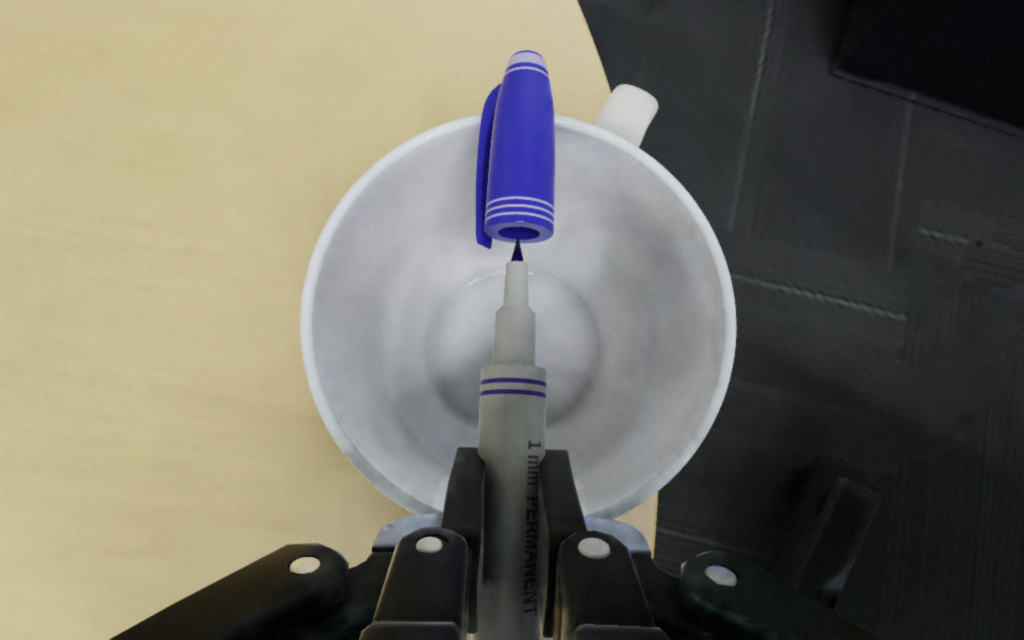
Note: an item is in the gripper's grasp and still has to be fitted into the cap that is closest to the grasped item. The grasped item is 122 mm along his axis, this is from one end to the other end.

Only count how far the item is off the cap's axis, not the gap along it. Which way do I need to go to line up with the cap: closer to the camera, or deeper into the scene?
Deeper into the scene.
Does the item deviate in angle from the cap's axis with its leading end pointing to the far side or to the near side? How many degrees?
5.3 degrees to the far side
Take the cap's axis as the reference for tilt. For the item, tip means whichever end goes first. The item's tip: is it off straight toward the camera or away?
Away, by 5.3°.
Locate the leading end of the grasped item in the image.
[518, 235]
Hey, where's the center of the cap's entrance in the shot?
[518, 233]
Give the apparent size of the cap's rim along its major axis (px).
42
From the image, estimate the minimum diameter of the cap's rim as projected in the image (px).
13
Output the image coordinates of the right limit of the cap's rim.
[539, 234]
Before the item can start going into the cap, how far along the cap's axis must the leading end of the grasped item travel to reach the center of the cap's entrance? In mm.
2 mm
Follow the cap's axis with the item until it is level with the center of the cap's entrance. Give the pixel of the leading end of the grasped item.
[518, 229]
